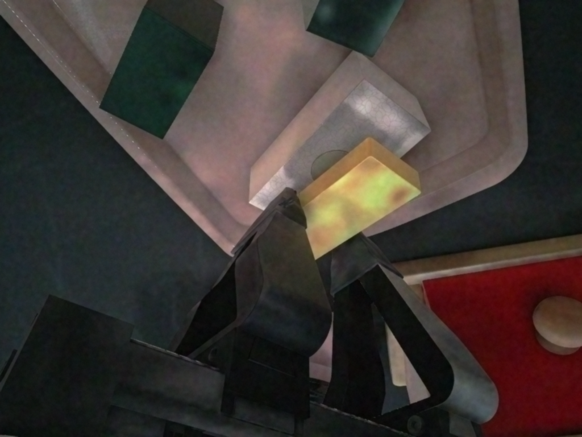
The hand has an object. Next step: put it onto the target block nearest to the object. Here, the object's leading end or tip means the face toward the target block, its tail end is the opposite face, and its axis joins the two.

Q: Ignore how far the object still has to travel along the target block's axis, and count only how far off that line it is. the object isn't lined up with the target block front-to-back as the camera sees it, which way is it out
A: back, away from the camera
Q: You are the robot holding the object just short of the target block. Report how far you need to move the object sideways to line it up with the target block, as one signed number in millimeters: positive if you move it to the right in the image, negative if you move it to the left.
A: +7.0 mm
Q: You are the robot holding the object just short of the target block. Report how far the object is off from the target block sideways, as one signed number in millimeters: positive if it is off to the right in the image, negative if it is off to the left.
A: -7.0 mm
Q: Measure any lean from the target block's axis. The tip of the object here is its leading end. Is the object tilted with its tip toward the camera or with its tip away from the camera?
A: It's tilted 4° with its tip toward the camera.
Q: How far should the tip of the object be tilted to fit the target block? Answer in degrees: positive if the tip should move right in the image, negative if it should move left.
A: -7°
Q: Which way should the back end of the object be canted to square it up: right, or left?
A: It should be canted right.
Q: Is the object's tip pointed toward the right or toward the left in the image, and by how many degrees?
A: Toward the right, 7°
